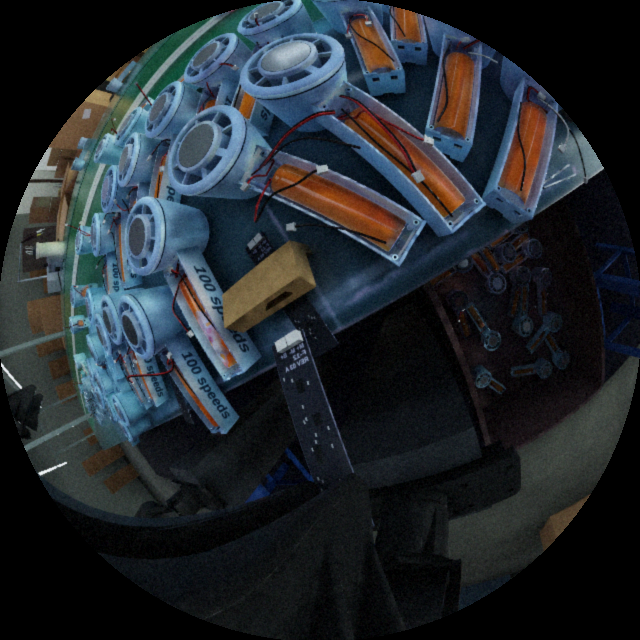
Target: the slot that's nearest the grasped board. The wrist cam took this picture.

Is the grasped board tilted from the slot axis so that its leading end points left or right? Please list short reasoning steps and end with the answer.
Leading end at (283,337)
50 mm back along its center line: (317,443)
If it were straight, that would be at (311,445)
The difference has a component of 6.6 px right
At about 2.44 px/mm, that's 6.6 / 2.44 = 2.7 mm
Its tail end leans asin(2.7 / 50) = 3° that way, so its leading end points left
Answer: left

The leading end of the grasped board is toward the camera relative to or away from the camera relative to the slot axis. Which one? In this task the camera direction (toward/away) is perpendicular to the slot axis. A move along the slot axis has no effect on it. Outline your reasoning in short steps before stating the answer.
Leading end at (283,337), slot at (276,301)
Gap along the axis ≈ 23.9 mm
Pushed straight in, it lands at (275,295)
Its miss has a component of 6.2 px toward the camera
Scale that way ≈ 1.03 px/mm
Offset = 6.2 / 1.03 = 6.0 mm
Answer: toward

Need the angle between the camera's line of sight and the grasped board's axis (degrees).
66 deg

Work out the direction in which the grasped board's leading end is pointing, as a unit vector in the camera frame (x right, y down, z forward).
[-0.32, -0.84, 0.43]

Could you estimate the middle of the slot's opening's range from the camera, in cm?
12.0 cm
